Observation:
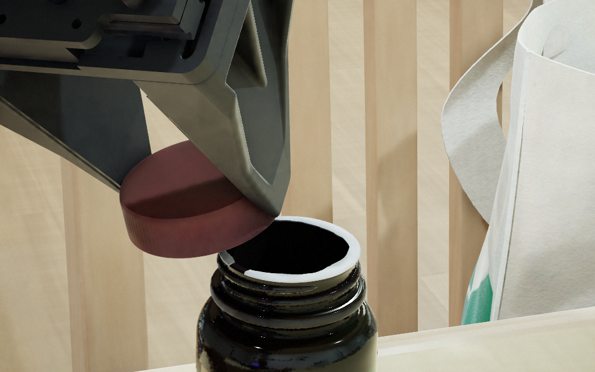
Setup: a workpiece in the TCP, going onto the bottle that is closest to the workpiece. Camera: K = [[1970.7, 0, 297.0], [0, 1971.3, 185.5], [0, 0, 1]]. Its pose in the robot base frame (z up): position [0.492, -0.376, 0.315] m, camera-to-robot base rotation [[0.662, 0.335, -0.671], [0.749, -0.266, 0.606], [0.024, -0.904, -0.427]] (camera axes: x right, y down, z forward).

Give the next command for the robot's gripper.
Tilt the workpiece's upper end 13 deg to the right and 5 deg further from the camera, pivoting on its lower end. Shift the workpiece 21.4 mm to the right and 7.7 mm nearer to the camera. Then guide it straight on.
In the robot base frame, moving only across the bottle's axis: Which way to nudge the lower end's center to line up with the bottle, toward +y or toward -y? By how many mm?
11.3 mm +y
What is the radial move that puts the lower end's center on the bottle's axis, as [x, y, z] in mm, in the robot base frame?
[19.8, 11.3, 0.0]
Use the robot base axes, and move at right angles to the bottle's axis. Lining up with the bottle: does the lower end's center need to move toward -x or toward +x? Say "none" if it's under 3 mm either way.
+x
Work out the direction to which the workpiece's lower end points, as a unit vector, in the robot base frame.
[0.08, 0.23, -0.97]
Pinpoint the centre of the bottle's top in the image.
(289, 246)
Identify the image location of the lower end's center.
(205, 213)
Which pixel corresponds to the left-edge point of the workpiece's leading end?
(127, 227)
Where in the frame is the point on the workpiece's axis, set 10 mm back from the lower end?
(196, 180)
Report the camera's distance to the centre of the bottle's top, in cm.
49.9 cm
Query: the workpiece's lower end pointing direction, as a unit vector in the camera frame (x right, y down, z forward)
[0.20, 0.84, 0.50]
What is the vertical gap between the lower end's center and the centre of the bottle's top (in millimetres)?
5.2
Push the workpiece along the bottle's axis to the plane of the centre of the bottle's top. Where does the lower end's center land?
(205, 231)
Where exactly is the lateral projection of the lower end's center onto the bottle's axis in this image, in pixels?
(289, 228)
